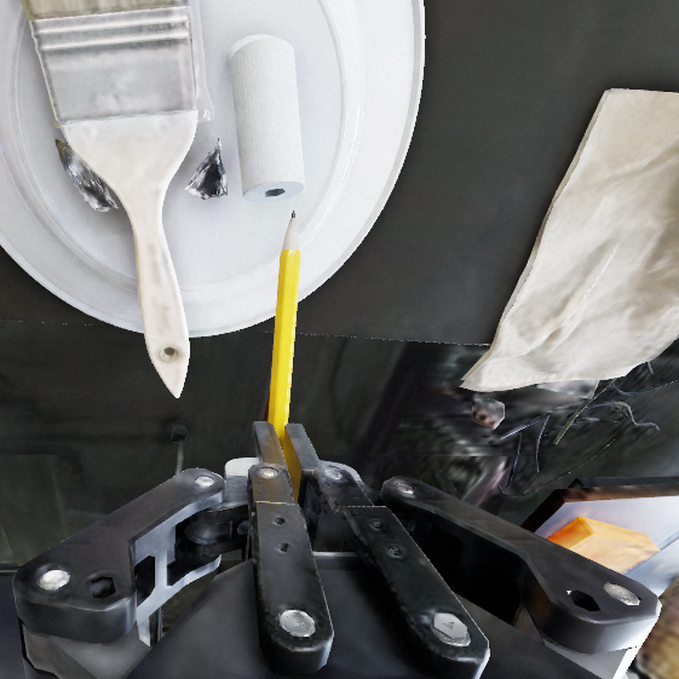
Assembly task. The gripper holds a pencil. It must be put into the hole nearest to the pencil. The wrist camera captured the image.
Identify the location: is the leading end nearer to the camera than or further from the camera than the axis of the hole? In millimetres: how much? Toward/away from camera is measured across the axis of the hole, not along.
nearer, 1 mm
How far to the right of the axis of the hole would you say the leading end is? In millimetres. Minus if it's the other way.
6
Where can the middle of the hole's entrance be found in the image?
(273, 192)
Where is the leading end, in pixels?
(293, 210)
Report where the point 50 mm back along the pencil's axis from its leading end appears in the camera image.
(282, 356)
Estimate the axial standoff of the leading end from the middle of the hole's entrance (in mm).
7 mm
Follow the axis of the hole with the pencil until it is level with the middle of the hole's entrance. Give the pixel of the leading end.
(291, 188)
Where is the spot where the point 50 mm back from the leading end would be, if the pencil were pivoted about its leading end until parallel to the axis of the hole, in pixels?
(306, 355)
